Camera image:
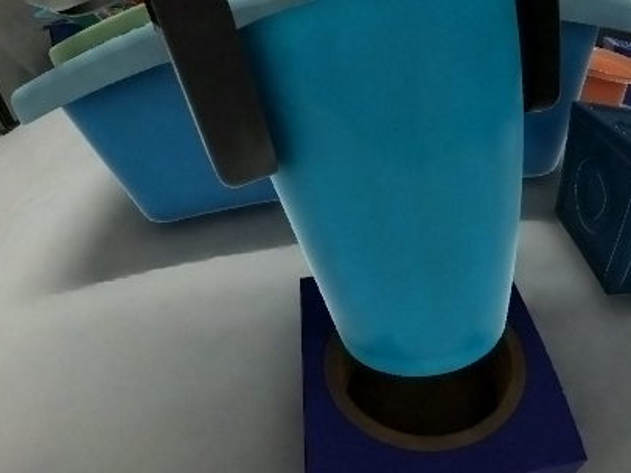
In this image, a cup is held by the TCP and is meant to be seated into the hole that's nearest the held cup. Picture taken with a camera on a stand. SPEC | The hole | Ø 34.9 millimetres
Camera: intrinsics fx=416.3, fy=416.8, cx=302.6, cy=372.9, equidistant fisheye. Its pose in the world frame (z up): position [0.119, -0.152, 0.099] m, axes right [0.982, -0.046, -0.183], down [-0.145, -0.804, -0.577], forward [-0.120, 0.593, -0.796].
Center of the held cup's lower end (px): (422, 320)
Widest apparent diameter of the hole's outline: 174 px
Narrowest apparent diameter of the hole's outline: 141 px
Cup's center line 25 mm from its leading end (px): (403, 192)
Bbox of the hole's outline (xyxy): [338, 294, 511, 435]
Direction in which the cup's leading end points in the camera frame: [0.27, 0.72, 0.64]
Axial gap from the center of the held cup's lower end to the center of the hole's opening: 0.008 m
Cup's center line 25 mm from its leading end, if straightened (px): (425, 204)
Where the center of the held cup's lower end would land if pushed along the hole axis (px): (420, 347)
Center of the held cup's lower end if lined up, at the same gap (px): (428, 329)

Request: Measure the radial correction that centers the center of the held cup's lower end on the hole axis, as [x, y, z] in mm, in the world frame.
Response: [0.6, -2.2, 0.0]

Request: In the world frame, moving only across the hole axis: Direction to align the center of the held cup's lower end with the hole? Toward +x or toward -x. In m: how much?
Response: +x, 0.001 m

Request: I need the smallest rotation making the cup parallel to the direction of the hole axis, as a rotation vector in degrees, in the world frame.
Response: [12, 5, 0]

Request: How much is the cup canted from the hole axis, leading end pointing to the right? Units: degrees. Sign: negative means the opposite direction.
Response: 8

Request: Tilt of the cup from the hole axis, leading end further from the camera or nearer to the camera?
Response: Nearer

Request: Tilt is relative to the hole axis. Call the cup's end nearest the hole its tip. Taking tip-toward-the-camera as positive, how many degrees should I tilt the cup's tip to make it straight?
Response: -10 degrees

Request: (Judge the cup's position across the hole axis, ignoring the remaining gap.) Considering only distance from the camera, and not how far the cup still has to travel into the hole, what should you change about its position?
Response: Move it closer to the camera

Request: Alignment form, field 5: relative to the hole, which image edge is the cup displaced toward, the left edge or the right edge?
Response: Left edge

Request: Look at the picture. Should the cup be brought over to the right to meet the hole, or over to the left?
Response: right
